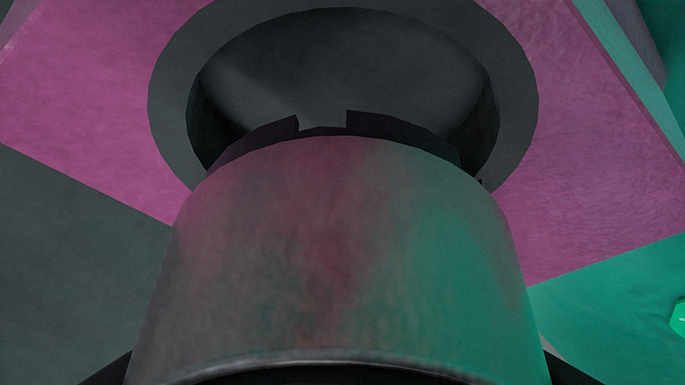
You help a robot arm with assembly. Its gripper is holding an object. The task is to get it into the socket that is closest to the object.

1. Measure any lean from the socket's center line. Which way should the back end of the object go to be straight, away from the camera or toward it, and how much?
Away from the camera, 9.9 degrees.
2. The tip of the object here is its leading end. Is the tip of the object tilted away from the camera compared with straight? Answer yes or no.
yes
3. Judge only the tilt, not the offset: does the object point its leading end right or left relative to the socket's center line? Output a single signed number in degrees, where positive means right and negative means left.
0.9
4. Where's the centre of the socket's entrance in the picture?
(342, 138)
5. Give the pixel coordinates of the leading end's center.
(342, 229)
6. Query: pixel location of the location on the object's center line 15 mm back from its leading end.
(340, 318)
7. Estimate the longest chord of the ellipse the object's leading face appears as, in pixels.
293
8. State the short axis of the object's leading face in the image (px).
204
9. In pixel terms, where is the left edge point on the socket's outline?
(188, 138)
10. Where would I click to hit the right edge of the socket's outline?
(497, 139)
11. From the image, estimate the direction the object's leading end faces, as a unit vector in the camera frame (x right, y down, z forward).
[0.02, -0.68, 0.73]
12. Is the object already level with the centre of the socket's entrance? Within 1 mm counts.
no
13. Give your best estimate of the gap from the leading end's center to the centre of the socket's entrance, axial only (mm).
17
